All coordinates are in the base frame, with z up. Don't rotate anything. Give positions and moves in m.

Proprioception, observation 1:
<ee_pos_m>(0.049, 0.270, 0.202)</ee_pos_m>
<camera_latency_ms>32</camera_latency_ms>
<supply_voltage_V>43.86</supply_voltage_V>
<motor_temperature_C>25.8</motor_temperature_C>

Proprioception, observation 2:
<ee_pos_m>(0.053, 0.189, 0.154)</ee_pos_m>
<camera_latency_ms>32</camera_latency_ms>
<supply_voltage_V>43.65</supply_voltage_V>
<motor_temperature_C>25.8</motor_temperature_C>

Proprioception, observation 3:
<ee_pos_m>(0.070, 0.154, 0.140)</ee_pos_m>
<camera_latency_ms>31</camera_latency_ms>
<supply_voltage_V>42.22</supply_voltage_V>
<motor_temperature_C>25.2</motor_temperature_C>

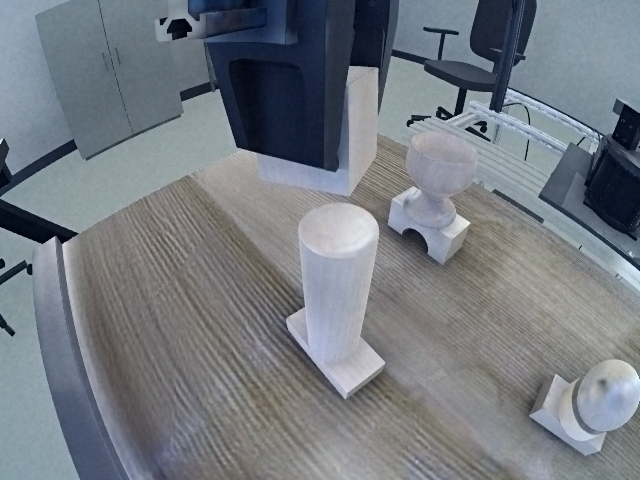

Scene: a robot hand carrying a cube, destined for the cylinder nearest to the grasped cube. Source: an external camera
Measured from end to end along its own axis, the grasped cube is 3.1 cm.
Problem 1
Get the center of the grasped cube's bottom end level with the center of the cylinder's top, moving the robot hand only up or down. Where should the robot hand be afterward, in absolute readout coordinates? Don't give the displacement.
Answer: (0.070, 0.154, 0.117)
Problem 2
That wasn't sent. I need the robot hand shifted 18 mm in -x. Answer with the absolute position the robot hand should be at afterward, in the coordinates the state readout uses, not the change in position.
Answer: (0.052, 0.154, 0.140)
